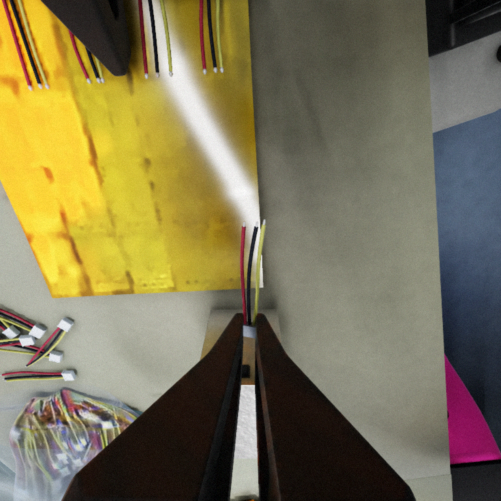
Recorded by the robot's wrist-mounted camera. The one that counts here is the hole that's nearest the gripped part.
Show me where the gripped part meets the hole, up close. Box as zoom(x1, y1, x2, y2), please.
zoom(190, 270, 340, 420)
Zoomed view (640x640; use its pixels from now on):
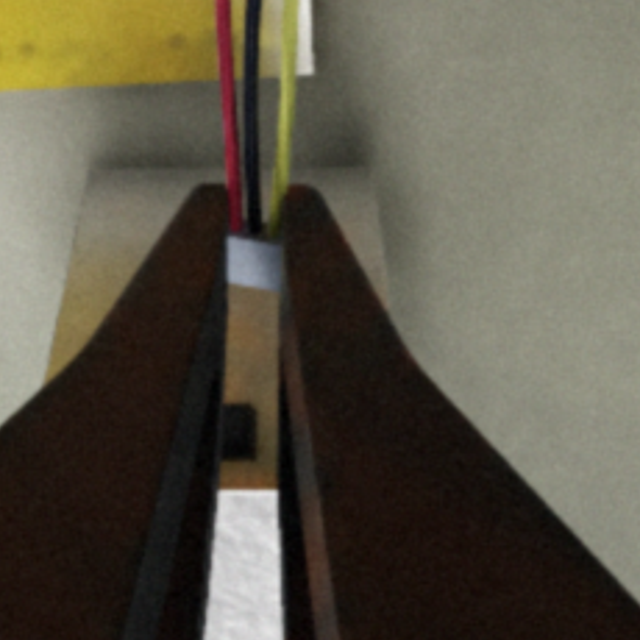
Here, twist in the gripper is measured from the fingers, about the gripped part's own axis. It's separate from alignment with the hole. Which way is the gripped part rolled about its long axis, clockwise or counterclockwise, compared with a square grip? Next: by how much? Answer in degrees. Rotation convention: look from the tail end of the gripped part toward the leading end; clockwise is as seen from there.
12° clockwise
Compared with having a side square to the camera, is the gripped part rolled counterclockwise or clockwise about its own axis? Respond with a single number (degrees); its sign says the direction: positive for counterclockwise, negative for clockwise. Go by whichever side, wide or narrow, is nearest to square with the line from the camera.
-13
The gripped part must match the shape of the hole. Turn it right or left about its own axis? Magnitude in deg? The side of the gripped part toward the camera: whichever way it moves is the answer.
13° right
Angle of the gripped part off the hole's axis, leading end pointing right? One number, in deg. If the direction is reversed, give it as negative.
-1
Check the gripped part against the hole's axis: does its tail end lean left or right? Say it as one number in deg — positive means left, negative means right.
-1
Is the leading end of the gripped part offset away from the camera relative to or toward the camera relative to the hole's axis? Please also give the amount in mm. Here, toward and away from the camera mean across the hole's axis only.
0.1 mm away
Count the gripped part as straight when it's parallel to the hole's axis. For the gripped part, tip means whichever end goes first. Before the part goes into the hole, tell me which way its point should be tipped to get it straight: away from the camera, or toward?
Toward
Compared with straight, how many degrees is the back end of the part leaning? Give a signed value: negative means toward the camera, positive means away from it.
-5°
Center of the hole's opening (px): (197, 430)
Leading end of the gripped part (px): (254, 278)
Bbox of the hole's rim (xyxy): [147, 406, 249, 457]
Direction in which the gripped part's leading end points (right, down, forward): [-0.01, 0.87, 0.50]
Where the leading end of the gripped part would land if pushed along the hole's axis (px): (255, 427)
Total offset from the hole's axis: 6.0 mm
